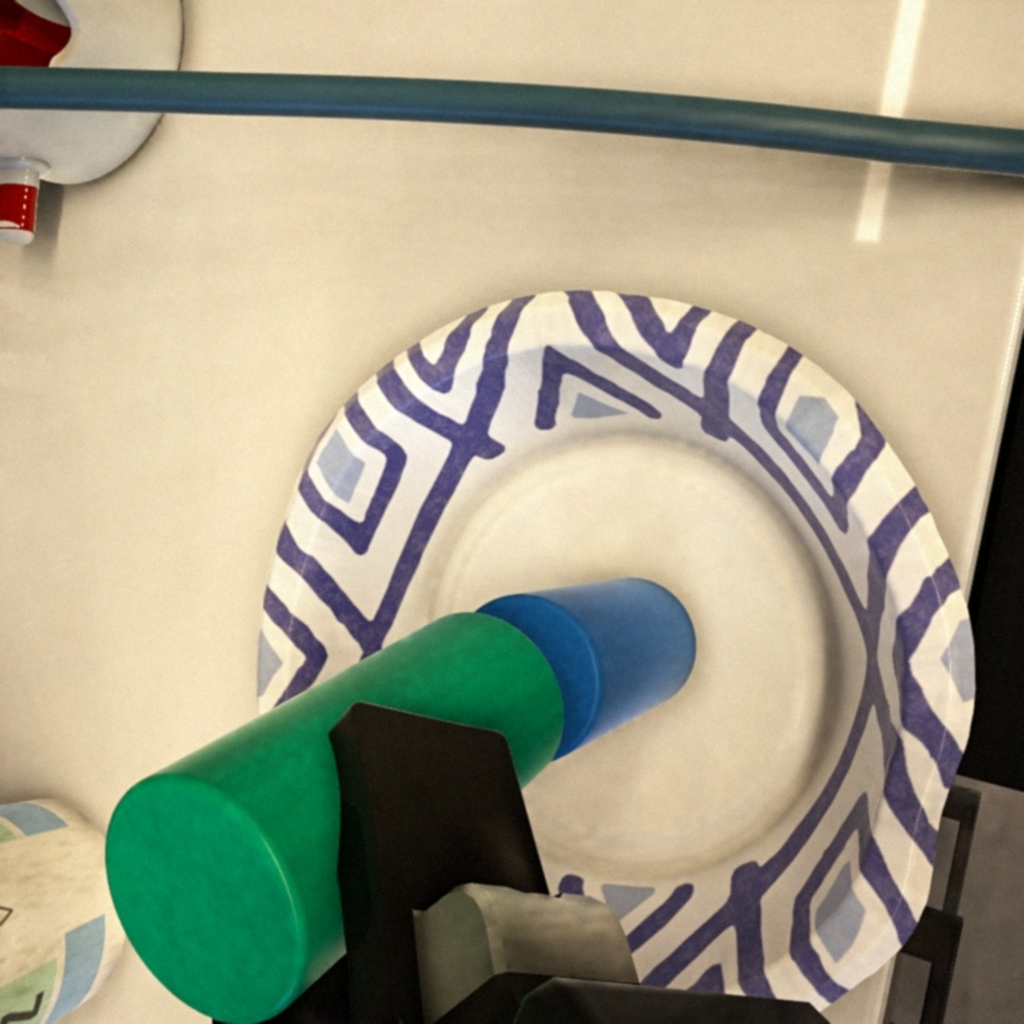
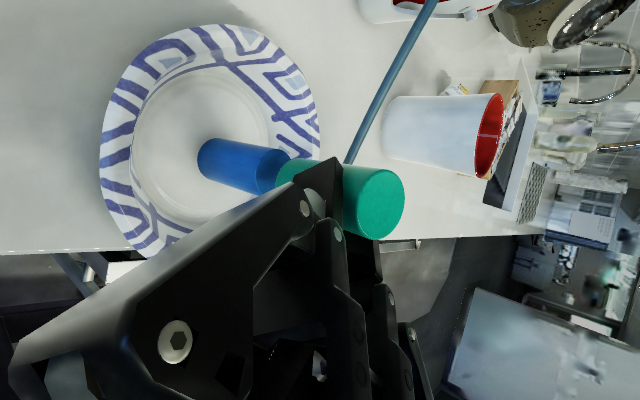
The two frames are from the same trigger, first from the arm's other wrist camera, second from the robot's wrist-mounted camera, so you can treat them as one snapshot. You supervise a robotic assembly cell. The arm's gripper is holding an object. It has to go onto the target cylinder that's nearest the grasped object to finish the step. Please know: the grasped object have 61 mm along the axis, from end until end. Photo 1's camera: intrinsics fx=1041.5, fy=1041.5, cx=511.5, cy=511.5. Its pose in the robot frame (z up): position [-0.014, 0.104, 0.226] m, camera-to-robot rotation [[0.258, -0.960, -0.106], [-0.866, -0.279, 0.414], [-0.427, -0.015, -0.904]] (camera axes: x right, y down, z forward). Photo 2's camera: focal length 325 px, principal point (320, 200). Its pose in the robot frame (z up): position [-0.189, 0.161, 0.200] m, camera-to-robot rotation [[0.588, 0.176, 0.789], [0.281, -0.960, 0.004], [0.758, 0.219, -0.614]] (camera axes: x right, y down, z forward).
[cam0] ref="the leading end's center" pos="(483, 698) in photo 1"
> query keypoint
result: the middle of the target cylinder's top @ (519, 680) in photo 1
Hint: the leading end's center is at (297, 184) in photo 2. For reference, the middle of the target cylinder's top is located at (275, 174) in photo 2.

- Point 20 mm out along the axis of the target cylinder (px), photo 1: (465, 697)
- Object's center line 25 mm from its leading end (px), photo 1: (390, 764)
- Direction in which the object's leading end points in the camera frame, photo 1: [0.47, -0.20, 0.86]
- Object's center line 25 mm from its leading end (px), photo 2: (326, 191)
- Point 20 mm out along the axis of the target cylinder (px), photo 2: (301, 181)
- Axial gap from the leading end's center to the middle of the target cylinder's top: 18 mm
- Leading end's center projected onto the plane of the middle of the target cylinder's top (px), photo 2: (275, 178)
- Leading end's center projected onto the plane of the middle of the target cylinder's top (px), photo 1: (530, 682)
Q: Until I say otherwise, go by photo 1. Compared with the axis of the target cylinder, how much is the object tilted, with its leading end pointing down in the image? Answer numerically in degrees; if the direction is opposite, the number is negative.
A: -10.6
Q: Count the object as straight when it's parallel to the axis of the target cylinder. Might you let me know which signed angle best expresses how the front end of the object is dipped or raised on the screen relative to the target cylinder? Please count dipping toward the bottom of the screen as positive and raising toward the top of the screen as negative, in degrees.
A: -10.6°
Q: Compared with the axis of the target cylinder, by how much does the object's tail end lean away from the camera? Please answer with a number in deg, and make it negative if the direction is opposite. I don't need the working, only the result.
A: +7.8
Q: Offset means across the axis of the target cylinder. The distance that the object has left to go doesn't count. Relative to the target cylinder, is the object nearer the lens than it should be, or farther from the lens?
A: Nearer
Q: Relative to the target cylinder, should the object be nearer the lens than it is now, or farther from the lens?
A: Farther
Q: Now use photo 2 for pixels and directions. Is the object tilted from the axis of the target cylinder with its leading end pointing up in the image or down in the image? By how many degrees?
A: 0.6° down
